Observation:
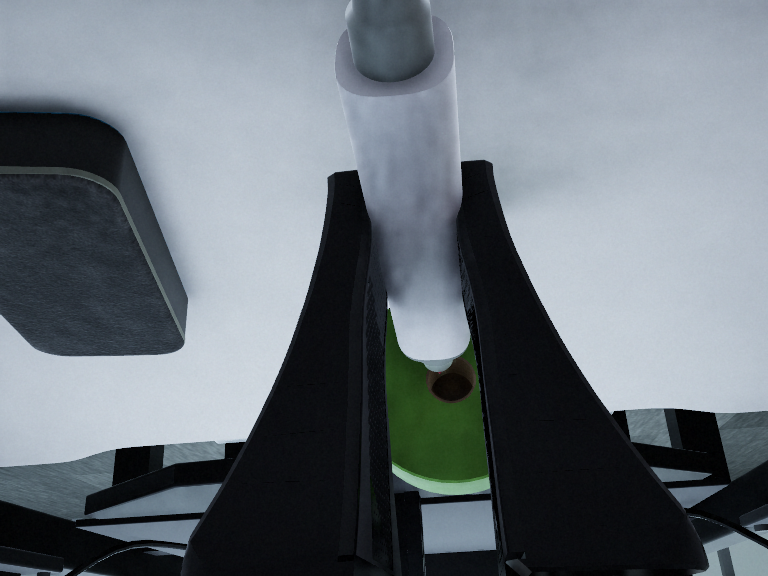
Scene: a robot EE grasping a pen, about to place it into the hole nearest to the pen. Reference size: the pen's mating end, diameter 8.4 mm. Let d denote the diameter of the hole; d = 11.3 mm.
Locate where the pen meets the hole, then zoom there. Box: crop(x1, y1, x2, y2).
crop(370, 310, 500, 440)
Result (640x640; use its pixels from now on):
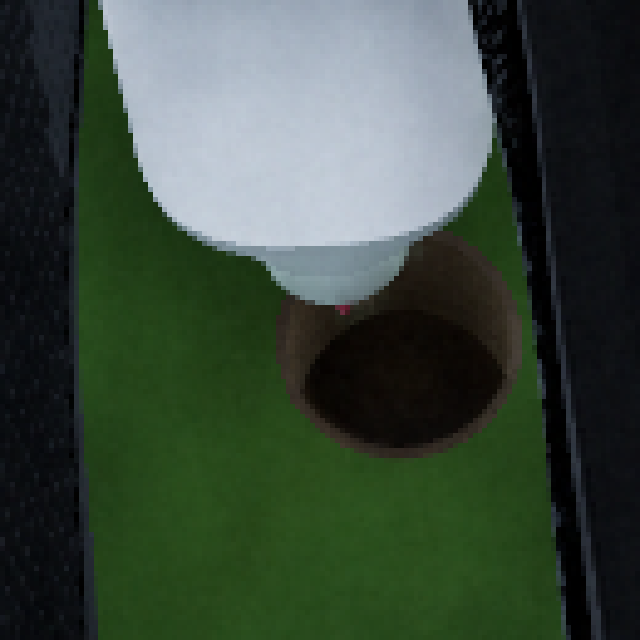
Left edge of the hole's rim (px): (287, 351)
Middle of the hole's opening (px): (398, 339)
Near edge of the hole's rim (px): (411, 447)
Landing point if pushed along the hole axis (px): (346, 318)
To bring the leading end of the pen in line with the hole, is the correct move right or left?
Right
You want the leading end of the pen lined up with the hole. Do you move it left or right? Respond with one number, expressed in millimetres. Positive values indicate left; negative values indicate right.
-2.5
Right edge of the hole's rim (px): (510, 327)
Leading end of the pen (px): (344, 308)
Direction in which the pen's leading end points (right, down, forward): [0.12, 0.52, 0.84]
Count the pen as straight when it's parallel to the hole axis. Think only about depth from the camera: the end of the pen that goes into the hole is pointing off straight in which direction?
Toward the camera
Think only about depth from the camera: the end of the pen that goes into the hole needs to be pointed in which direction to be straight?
Away from the camera
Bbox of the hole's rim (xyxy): [287, 234, 510, 447]
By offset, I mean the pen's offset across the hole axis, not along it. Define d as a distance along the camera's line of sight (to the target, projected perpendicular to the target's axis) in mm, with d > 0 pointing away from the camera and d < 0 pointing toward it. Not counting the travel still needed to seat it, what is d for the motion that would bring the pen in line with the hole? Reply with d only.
-1.4
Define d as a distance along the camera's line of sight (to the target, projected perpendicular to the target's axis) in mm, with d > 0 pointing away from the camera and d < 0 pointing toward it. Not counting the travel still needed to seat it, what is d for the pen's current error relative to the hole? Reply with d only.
1.4
